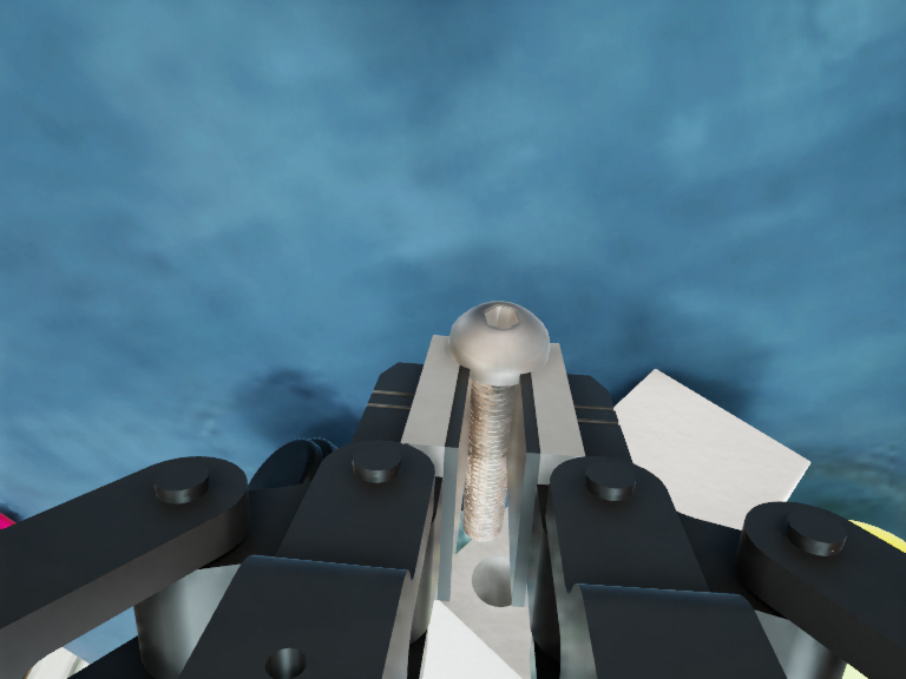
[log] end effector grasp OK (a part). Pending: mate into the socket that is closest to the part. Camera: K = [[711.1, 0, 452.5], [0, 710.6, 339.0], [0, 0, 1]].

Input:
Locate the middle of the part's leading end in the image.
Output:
(482, 526)
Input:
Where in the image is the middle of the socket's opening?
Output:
(498, 580)
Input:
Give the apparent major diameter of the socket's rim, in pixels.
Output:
55 px
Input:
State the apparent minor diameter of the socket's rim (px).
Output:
50 px
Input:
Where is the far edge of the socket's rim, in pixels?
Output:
(501, 556)
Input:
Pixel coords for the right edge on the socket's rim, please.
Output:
(526, 585)
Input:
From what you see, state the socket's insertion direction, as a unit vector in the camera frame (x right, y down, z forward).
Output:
[-0.03, 0.72, 0.69]
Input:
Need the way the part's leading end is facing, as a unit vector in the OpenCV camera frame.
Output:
[-0.02, 0.73, 0.69]
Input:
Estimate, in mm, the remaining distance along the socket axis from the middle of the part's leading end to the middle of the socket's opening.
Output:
23.8 mm
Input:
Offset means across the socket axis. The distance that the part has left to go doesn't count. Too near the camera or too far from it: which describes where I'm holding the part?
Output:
Too near the camera.
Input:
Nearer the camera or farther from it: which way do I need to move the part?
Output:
Farther from it.
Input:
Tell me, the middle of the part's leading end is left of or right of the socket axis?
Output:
Left
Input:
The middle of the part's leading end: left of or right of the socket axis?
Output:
Left
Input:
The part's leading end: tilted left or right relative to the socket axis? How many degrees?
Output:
Right, 1°
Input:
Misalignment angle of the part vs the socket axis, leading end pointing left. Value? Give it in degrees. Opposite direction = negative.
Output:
-1
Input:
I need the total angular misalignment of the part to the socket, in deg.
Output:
1°
